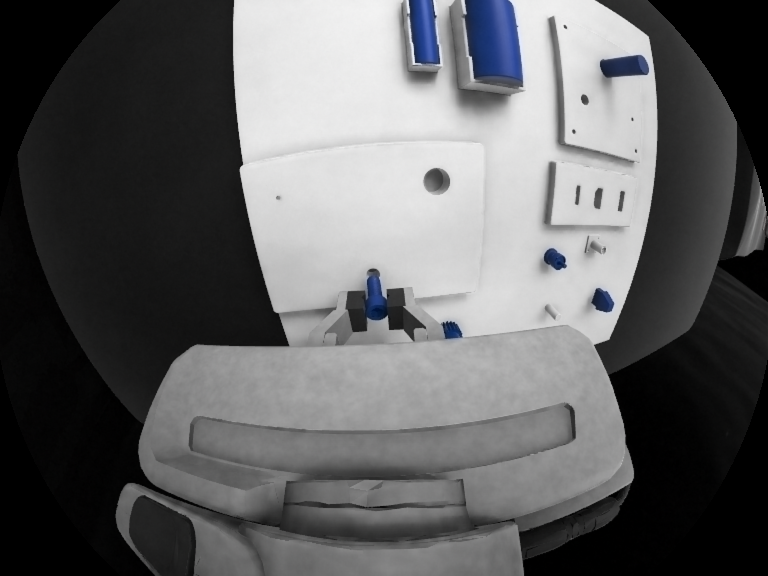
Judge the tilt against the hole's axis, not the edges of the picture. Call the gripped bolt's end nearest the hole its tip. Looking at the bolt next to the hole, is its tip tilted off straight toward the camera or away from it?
Its tip is tilted off toward the camera.
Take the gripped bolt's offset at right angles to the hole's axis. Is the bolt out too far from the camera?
No
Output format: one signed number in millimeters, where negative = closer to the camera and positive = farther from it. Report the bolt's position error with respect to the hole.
-1.6
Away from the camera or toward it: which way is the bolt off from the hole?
toward
